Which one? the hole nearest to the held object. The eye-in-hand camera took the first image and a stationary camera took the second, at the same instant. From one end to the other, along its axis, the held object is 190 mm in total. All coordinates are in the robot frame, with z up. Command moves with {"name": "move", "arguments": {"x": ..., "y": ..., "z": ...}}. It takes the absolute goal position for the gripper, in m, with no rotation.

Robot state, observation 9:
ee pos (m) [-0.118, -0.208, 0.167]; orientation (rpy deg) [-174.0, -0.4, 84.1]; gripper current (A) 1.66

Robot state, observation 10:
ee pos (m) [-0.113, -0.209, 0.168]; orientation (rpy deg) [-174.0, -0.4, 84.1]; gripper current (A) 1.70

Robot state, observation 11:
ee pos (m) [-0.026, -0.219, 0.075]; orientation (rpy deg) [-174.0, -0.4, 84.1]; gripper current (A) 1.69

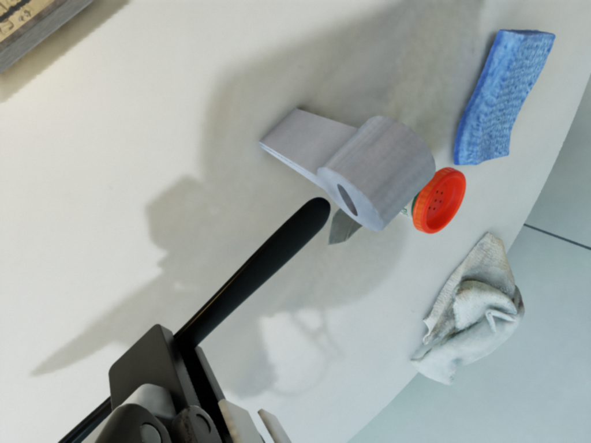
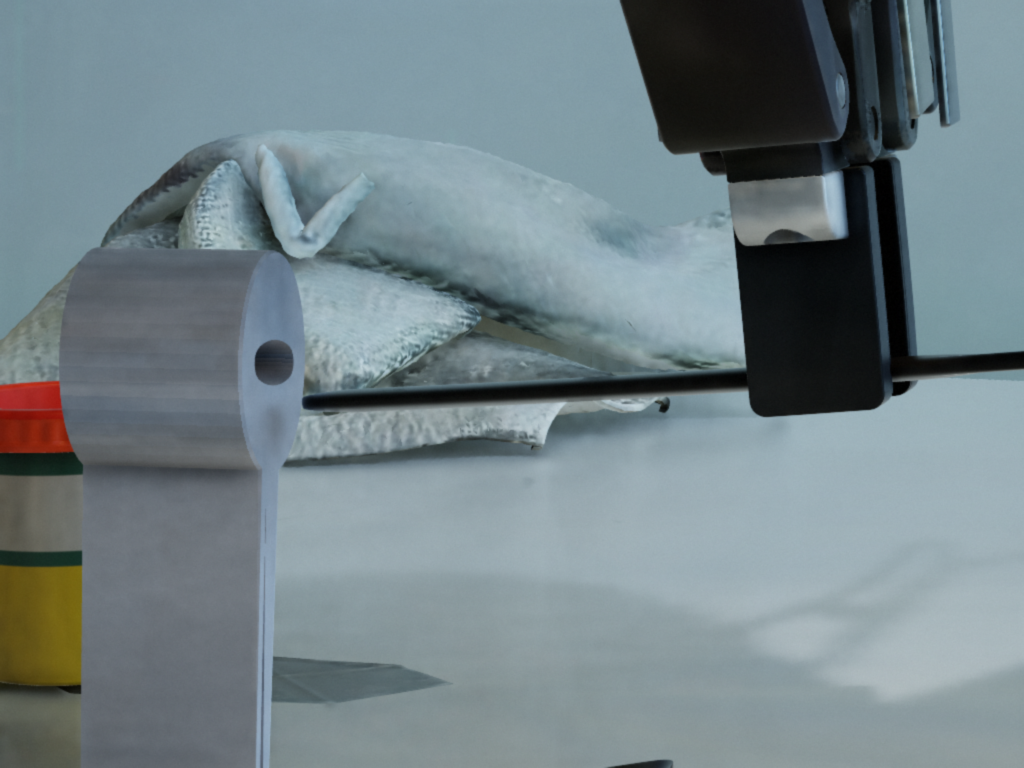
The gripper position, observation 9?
[-0.118, -0.208, 0.167]
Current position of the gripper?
[-0.026, -0.219, 0.075]
